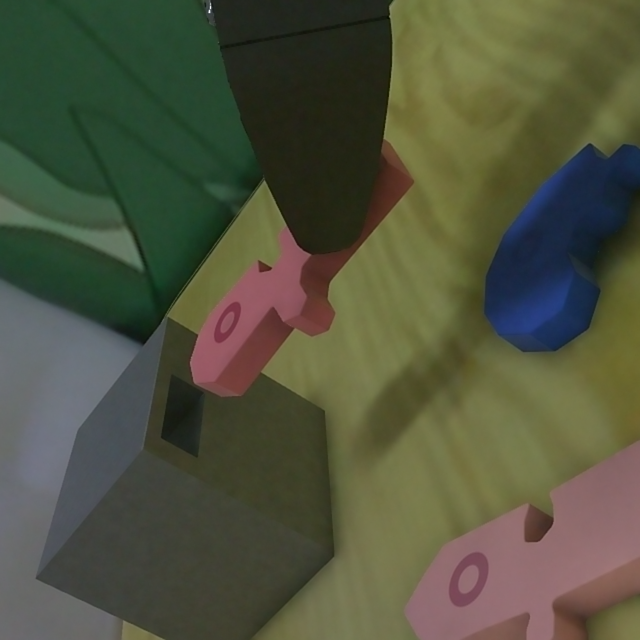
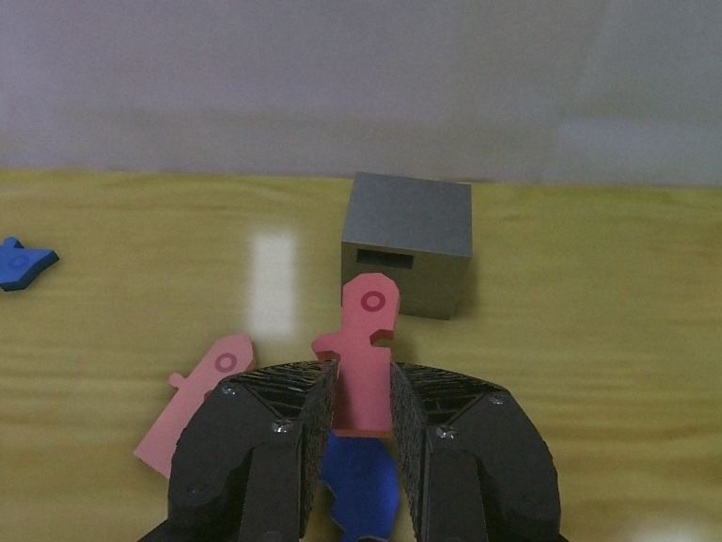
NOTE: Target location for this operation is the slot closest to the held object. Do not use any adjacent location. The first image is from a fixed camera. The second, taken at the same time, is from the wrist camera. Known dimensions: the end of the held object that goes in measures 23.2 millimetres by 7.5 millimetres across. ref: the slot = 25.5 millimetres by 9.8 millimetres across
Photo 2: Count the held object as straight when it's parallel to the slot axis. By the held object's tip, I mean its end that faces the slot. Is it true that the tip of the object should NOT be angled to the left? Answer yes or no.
yes
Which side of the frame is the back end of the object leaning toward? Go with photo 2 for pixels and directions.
Right
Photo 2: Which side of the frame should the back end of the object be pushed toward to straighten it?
Left
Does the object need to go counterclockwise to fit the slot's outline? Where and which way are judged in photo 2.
No
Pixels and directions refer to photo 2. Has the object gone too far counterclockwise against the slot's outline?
Yes
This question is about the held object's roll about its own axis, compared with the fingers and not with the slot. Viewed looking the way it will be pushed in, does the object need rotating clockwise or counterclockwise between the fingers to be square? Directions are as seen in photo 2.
clockwise
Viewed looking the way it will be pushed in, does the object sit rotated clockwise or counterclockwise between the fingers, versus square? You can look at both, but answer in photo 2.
counterclockwise
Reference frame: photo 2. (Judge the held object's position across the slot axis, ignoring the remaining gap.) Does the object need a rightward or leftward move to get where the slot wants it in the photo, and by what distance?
Rightward, 4.1 mm
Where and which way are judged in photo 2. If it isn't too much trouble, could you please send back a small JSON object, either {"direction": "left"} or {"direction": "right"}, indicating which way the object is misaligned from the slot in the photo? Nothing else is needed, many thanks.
{"direction": "left"}
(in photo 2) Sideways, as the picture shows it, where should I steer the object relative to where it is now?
Further right
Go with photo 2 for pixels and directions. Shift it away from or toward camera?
Away
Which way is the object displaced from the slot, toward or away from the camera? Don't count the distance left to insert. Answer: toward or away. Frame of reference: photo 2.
toward
